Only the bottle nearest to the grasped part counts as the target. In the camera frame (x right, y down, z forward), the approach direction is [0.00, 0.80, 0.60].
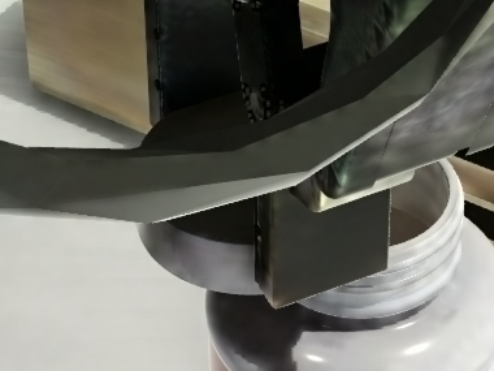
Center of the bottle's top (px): [360, 187]
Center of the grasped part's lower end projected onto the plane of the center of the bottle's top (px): [253, 235]
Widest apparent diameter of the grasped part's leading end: 235 px
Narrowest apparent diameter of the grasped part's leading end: 160 px
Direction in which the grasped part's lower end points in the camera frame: [0.00, 0.80, 0.60]
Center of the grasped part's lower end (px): [253, 212]
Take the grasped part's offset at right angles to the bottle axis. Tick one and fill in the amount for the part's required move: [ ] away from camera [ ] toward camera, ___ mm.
Away from camera, 12.1 mm
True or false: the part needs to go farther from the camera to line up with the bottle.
True
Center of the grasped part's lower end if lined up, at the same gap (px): [360, 164]
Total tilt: 1°
